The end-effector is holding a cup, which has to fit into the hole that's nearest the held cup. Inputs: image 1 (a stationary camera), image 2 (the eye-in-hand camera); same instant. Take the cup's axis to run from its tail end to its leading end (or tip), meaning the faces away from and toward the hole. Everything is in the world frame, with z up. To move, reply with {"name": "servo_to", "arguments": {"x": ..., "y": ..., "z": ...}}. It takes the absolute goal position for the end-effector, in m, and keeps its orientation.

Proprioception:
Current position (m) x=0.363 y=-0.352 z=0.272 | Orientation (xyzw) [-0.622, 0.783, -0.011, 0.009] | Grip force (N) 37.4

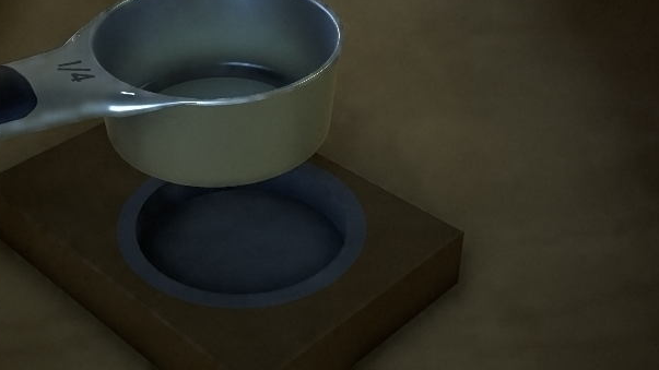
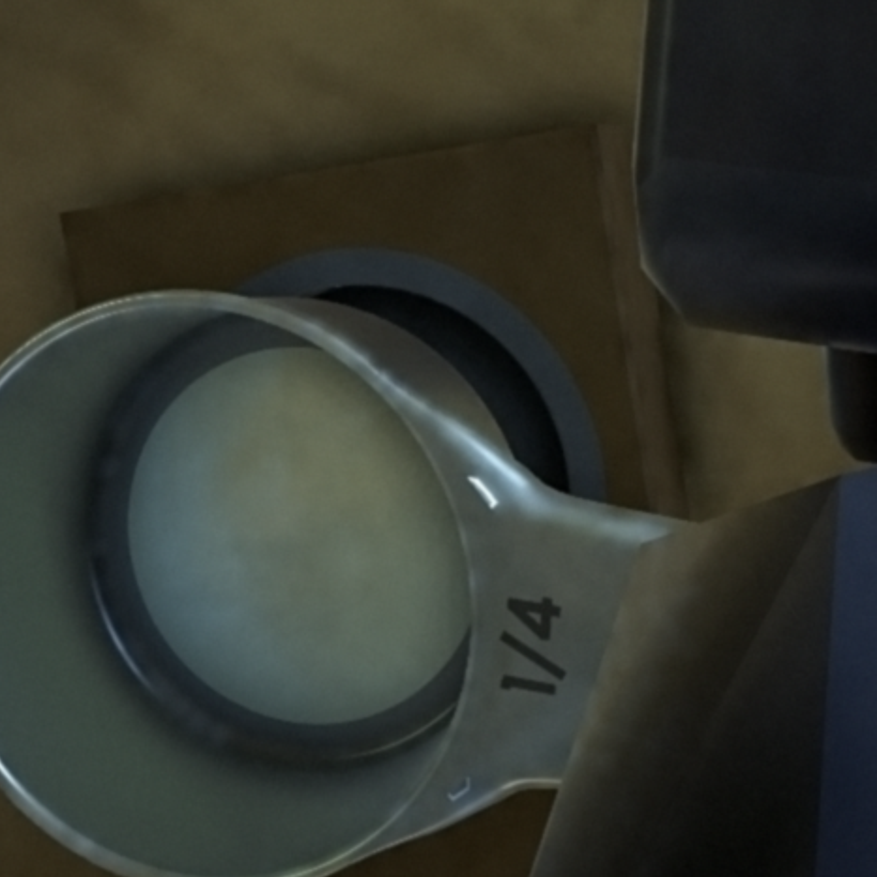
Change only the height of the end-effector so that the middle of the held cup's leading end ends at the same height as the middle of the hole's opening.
{"name": "servo_to", "arguments": {"x": 0.363, "y": -0.352, "z": 0.236}}
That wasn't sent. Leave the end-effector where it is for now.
{"name": "servo_to", "arguments": {"x": 0.363, "y": -0.352, "z": 0.272}}
